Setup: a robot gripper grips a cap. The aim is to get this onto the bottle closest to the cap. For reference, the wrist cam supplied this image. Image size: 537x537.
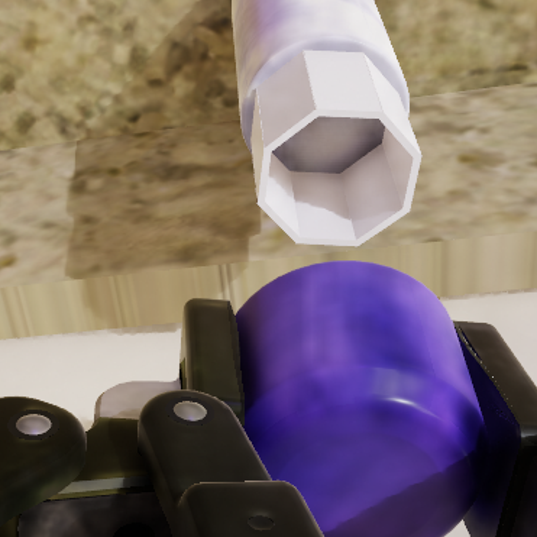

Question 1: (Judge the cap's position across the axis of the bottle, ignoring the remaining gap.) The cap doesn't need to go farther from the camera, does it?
No, it doesn't.
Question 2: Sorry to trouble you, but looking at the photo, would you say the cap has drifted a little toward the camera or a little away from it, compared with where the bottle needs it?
away
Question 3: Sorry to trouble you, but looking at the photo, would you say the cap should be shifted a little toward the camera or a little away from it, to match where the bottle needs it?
toward
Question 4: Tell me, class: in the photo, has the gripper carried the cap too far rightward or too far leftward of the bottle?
It has carried it too far leftward.
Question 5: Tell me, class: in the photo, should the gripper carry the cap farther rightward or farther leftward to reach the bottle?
It should carry it farther rightward.
